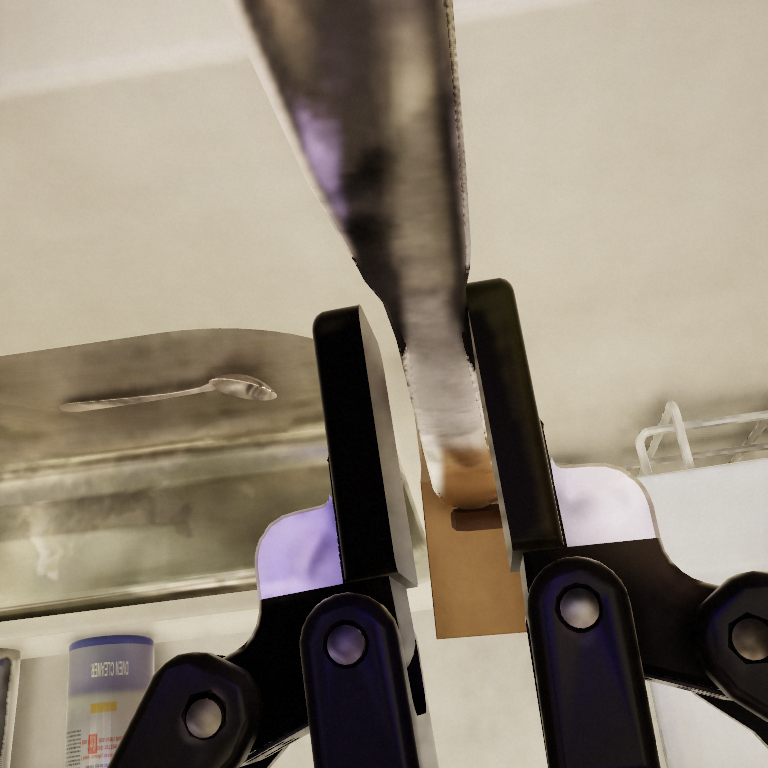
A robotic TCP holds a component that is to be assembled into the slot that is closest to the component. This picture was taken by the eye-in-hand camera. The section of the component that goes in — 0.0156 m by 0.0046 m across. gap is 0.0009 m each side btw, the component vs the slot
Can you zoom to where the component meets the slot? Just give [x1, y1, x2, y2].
[340, 390, 650, 700]
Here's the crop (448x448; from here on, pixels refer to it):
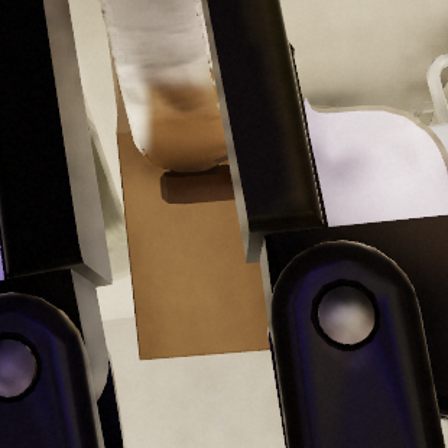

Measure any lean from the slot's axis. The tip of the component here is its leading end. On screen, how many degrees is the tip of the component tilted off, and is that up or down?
29°, down

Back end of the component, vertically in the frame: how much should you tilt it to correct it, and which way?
29°, down

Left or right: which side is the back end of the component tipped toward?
Left

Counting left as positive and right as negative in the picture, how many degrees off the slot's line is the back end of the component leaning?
6°

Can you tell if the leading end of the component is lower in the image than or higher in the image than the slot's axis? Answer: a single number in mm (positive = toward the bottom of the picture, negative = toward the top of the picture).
-5

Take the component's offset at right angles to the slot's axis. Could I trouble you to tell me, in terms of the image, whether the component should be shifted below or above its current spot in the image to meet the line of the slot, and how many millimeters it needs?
Below, 5 mm

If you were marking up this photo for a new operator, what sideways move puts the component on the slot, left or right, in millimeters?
Right, 3 mm

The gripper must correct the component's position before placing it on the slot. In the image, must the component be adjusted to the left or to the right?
To the right

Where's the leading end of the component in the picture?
[192, 163]

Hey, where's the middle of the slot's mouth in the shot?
[210, 183]

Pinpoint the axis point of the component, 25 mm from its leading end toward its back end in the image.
[181, 121]

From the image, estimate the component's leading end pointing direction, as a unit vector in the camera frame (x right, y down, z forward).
[0.15, 0.37, 0.92]

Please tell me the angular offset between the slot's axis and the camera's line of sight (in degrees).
15

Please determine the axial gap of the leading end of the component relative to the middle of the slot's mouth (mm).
4

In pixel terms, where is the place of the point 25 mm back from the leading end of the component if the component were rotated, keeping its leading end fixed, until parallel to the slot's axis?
[199, 204]

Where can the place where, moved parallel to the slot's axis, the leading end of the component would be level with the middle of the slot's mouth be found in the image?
[191, 157]

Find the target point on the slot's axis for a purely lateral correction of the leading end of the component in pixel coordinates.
[212, 189]

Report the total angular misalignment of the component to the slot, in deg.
29
